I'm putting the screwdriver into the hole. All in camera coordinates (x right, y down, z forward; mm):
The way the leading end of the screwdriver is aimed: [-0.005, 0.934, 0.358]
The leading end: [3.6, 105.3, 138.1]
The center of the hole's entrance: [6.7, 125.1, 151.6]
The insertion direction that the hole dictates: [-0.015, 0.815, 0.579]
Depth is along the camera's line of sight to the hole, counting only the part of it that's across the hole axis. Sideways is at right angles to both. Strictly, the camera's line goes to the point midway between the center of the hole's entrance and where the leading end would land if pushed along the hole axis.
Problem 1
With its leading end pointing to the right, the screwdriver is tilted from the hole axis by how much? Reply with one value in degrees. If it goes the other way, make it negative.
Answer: 3
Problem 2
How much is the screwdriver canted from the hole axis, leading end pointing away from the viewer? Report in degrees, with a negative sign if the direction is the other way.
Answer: -14
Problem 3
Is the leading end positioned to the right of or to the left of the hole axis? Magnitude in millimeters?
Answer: 3.4 mm left
